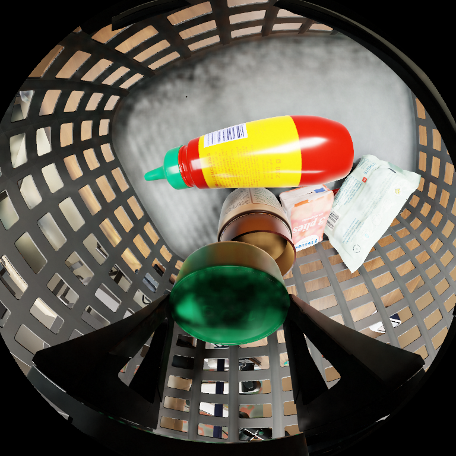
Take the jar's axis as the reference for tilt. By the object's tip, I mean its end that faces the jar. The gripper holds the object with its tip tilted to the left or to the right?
The tip is tilted to the left.
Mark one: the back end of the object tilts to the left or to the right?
right
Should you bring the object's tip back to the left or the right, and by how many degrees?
The right, 2°
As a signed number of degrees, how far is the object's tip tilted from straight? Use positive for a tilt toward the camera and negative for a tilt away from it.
-12°
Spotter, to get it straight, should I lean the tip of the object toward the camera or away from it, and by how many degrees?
Toward the camera, 12°
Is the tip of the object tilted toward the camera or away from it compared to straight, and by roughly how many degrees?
Away from the camera, 12°
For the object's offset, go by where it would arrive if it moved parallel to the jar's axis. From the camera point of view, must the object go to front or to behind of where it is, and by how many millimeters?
To behind, 2.0 mm
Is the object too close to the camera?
Yes.
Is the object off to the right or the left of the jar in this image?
The left
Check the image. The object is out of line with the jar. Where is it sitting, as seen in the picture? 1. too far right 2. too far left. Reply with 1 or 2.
2
